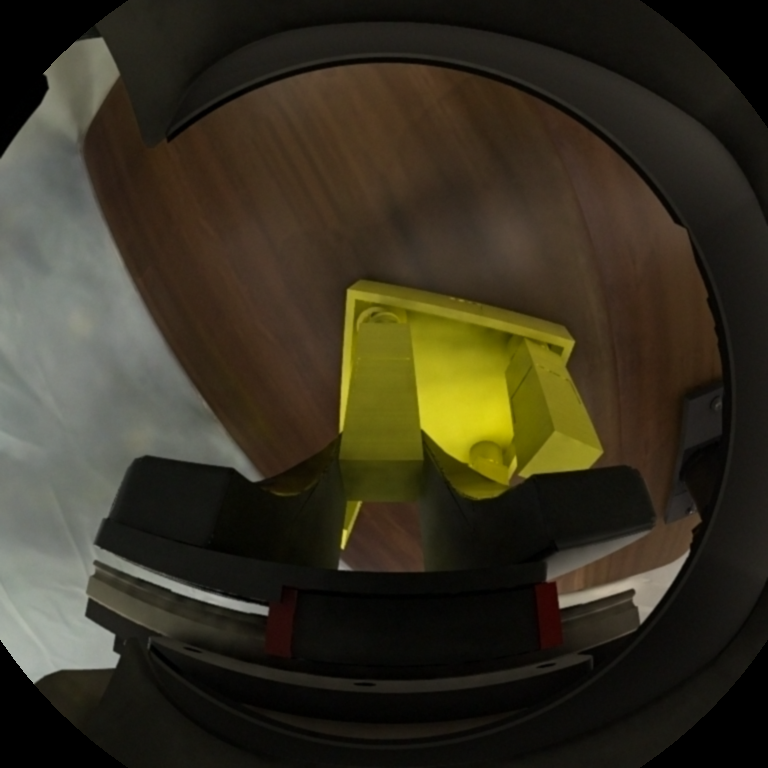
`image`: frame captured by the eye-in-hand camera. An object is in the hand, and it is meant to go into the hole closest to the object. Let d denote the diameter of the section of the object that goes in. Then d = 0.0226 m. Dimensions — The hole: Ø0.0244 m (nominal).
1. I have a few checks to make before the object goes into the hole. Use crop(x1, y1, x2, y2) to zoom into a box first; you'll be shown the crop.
crop(320, 280, 460, 420)
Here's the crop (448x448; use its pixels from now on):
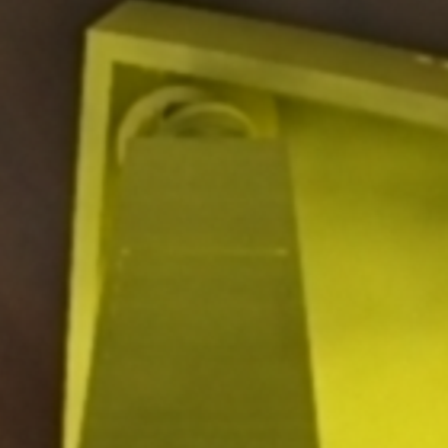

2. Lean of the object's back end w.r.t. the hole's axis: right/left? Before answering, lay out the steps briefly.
Leading end at (209, 141)
50 mm back along its center line: (206, 279)
If it were straight, that would be at (139, 244)
The difference has a component of 63.9 px right
At about 5.66 px/mm, that's 63.9 / 5.66 = 11.3 mm
Its back end leans asin(11.3 / 50) = 13° that way, so its leading end points left
=> Right

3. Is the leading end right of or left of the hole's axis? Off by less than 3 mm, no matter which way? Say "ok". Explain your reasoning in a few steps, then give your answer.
Leading end at (209, 141), hole at (185, 154)
Gap along the axis ≈ 5.6 mm
Pushed straight in, it lands at (215, 132)
Its miss has a component of 29.8 px right
Scale that way ≈ 4.43 px/mm
Offset = 29.8 / 4.43 = 6.7 mm
=> Right

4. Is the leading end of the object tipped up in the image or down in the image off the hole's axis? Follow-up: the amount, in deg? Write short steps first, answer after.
Leading end at (209, 141)
50 mm back along its center line: (206, 279)
If it were straight, that would be at (139, 244)
The difference has a component of 33.0 px down in the image
At about 5.15 px/mm, that's 33.0 / 5.15 = 6.4 mm
Its back end leans asin(6.4 / 50) = 7° that way, so its leading end points up in the image
=> Up, 7 deg

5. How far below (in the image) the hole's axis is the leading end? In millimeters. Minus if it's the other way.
-5.9

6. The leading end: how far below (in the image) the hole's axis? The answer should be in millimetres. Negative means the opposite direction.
-5.9
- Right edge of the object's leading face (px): (258, 140)
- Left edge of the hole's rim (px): (132, 149)
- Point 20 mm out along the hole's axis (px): (160, 190)
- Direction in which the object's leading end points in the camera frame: [0.01, -0.63, 0.77]
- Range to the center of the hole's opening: 22.7 cm
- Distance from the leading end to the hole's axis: 9.0 mm
